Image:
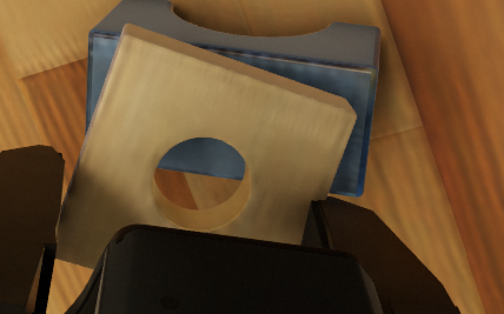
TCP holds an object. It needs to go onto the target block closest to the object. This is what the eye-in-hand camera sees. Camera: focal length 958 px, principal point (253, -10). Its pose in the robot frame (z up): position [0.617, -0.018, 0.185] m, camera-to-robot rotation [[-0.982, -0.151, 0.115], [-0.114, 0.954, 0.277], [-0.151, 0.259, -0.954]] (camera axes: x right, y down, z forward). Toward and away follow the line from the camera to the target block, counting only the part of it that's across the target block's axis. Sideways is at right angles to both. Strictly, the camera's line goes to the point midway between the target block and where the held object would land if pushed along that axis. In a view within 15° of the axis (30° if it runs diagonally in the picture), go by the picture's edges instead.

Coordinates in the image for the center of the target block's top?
(225, 115)

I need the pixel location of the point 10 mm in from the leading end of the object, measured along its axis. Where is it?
(204, 183)

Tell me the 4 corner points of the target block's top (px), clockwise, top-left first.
(86, 29), (380, 67), (363, 201), (81, 160)

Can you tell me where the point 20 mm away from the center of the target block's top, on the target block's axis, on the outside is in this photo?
(206, 156)

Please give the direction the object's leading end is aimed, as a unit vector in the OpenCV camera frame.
[-0.10, -0.16, 0.98]

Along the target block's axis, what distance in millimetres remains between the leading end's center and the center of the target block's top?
22.8 mm

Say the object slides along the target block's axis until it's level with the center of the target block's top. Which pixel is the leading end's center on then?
(223, 116)

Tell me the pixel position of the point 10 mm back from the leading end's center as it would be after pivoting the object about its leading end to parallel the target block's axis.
(189, 188)

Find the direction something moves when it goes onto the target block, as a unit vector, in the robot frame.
[0.00, 0.00, -1.00]

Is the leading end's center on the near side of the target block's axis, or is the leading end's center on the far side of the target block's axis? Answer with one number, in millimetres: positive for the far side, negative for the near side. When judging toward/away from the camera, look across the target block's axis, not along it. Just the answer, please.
0.4

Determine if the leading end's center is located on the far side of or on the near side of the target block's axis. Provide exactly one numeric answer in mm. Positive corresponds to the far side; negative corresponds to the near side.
0.4

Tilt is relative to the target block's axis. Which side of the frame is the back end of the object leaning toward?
Right

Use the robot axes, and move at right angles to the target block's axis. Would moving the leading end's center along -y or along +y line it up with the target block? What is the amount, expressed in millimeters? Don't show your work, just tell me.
0.4 mm -y

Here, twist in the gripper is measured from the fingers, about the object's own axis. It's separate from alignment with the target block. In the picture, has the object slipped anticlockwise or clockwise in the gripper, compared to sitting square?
clockwise

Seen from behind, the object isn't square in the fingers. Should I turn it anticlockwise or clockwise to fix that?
anticlockwise

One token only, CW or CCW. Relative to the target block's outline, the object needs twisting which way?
CCW

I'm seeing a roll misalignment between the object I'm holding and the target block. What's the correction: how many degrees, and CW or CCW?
15° CCW

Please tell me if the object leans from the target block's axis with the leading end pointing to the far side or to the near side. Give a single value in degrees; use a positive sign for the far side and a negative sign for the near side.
11

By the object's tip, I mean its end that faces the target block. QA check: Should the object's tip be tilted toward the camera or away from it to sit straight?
The tip should be tilted 11° toward the camera.

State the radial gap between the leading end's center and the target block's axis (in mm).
0.5
